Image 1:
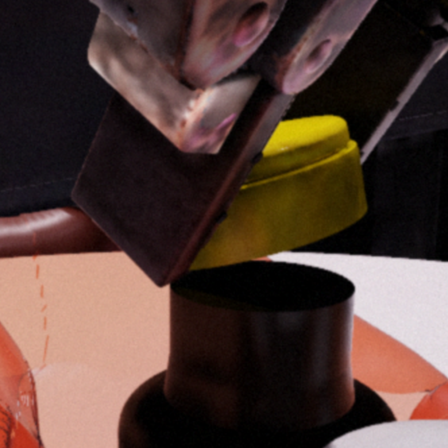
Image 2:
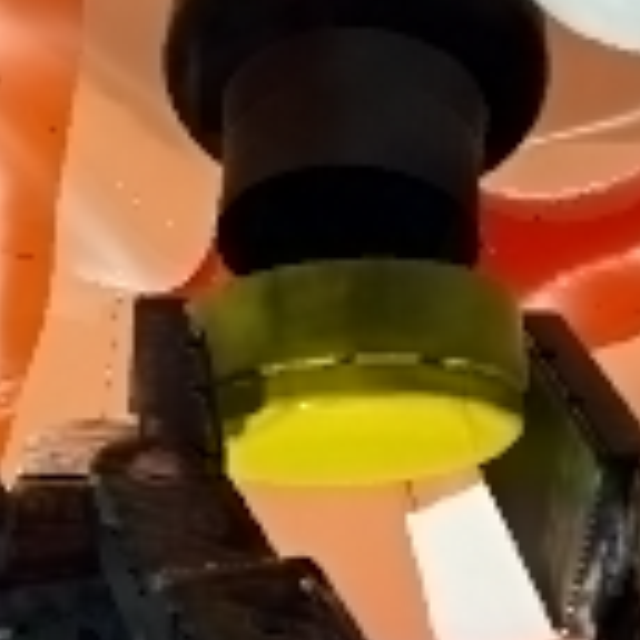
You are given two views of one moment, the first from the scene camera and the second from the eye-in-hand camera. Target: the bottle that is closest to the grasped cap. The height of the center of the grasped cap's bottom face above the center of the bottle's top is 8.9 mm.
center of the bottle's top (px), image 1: [260, 283]
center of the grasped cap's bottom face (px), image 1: [247, 231]
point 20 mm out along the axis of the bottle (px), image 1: [264, 166]
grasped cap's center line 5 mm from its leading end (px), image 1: [241, 203]
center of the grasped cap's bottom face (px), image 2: [348, 322]
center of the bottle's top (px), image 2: [348, 246]
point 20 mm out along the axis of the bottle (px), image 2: [339, 396]
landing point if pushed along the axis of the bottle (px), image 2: [352, 258]
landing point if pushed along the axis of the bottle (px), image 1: [246, 282]
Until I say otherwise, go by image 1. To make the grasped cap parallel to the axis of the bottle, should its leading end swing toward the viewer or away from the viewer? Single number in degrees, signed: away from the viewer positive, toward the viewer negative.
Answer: 0
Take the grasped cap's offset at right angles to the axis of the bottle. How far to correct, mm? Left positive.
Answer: -2.4 mm
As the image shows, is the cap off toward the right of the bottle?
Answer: No
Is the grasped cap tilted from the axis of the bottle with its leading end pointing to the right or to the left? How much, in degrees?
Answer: right, 14°
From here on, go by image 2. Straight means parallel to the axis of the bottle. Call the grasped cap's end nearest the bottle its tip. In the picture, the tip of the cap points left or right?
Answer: left
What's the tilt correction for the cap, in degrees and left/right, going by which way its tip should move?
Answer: 6° right
